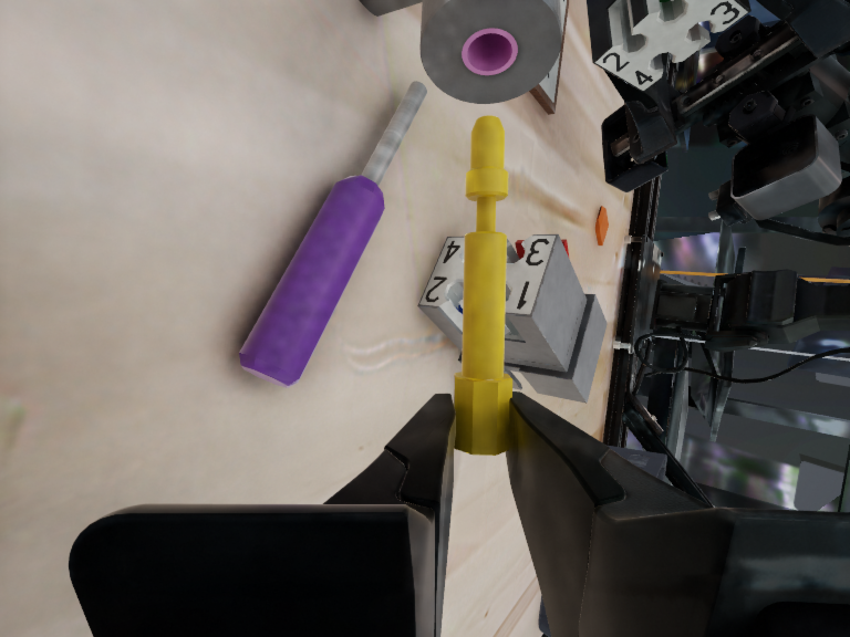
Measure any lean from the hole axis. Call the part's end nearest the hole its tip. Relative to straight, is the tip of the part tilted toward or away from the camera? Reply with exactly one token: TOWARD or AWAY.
TOWARD

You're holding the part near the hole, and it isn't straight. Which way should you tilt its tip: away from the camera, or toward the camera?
away

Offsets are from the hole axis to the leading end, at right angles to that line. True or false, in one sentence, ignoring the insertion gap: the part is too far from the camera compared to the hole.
False, it is not too far from the camera.
